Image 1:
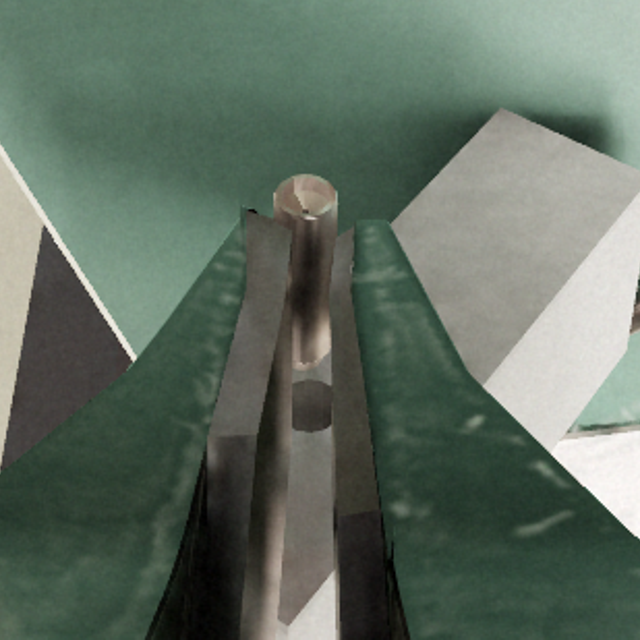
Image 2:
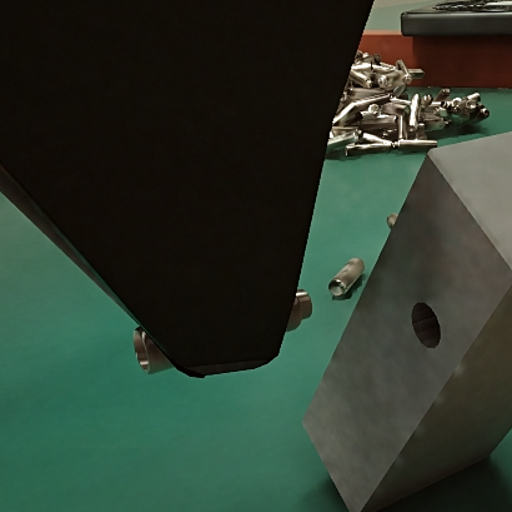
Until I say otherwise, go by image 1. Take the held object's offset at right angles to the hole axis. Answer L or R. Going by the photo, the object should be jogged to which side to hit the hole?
R
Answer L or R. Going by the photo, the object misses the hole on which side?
L
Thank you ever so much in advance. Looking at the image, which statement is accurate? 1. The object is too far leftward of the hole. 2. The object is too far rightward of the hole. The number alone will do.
1
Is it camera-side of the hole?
Yes.
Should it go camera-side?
No.
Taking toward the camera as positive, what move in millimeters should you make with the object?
-9 mm
